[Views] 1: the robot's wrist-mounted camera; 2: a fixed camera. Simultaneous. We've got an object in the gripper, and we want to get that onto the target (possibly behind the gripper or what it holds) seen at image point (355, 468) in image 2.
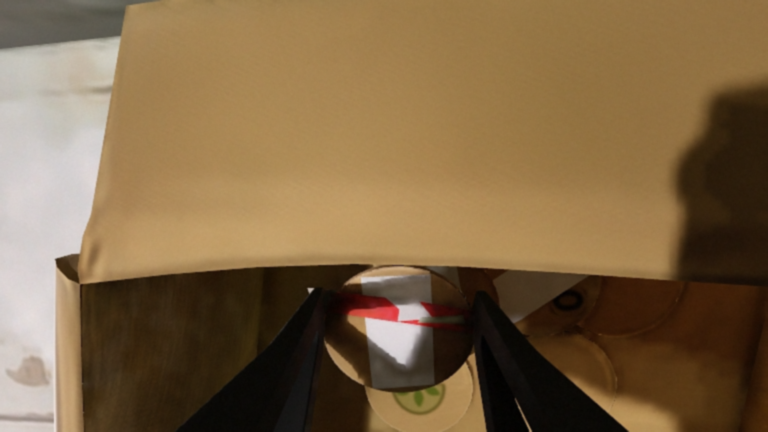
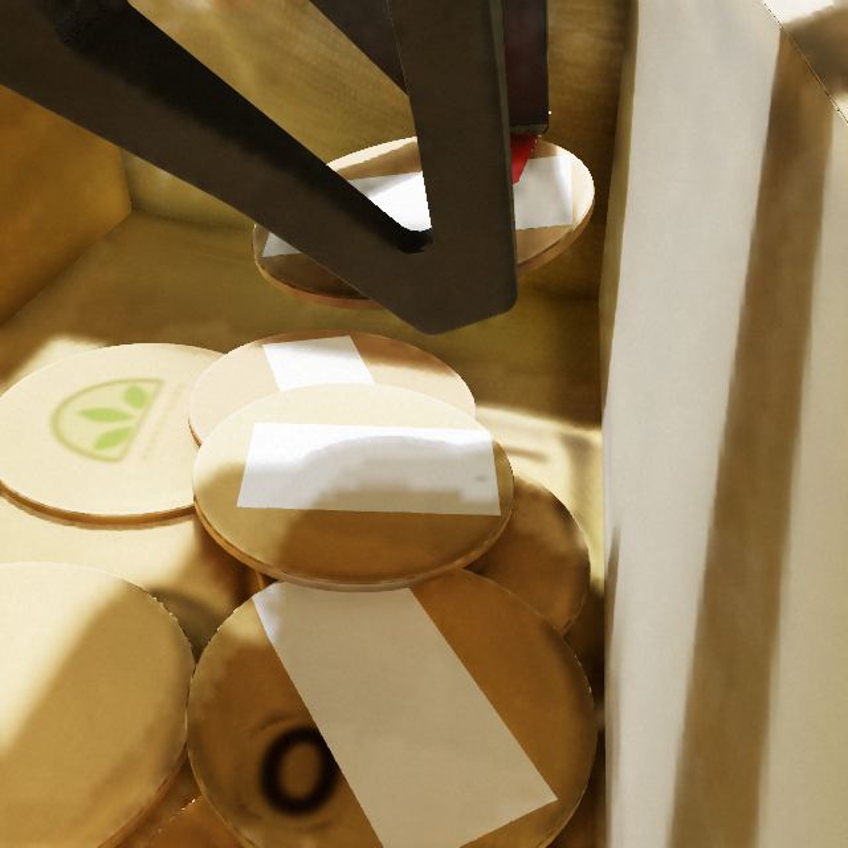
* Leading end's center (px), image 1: (398, 331)
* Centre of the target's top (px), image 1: (440, 307)
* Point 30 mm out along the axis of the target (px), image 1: (442, 335)
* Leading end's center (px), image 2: (421, 215)
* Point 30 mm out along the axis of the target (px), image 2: (362, 317)
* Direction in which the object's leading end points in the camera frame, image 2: [0.17, 0.77, 0.62]
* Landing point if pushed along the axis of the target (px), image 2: (404, 420)
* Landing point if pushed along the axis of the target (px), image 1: (405, 294)
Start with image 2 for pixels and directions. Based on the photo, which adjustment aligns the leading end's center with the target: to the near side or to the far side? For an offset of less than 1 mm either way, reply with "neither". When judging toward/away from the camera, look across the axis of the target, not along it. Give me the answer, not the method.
Near side
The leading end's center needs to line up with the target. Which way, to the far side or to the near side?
Near side
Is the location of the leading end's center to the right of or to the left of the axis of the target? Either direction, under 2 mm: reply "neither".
Right
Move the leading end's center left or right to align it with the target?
Left
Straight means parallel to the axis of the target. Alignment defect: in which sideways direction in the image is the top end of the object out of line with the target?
Left
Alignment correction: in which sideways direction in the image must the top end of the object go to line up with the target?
Right
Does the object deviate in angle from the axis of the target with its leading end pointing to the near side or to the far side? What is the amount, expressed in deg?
Far side, 4°
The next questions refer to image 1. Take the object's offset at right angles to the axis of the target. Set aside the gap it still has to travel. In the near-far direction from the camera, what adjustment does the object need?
Move it farther from the camera.
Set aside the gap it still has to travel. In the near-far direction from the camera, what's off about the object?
It's too near the camera.
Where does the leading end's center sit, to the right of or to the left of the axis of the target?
Left
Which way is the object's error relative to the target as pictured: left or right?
Left
